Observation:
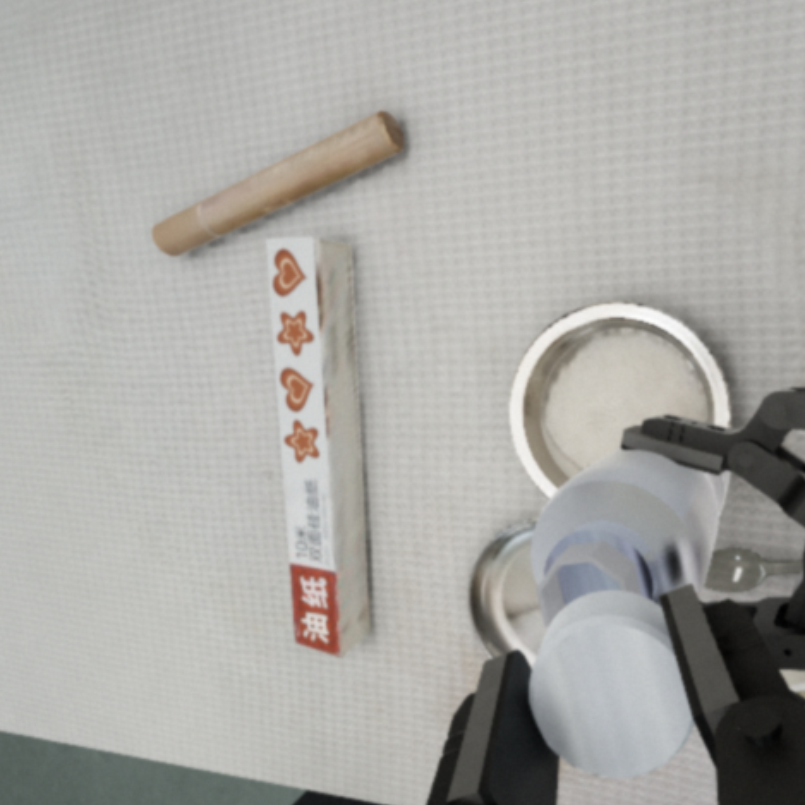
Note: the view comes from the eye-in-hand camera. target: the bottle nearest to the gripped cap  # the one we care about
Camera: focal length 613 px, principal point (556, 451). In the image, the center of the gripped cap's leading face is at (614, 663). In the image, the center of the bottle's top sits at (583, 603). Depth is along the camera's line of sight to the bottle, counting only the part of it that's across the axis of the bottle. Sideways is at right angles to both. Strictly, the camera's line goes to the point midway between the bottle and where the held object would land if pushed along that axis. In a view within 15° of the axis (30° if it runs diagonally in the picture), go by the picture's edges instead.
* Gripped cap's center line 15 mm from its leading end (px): (611, 697)
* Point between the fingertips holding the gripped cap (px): (608, 680)
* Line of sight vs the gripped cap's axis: 23°
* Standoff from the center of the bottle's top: 26.3 mm
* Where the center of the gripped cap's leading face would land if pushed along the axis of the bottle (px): (638, 610)
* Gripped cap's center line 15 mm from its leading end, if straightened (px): (596, 703)

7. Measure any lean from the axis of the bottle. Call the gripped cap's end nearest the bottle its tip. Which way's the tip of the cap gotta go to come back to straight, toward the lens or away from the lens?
Toward

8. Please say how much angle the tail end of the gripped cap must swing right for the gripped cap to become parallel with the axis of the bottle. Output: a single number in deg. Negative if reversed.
-7

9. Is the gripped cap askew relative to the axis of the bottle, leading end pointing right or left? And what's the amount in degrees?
Left, 7°

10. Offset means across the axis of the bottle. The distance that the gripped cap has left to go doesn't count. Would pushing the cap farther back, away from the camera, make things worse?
No

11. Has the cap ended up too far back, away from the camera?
No
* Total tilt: 13°
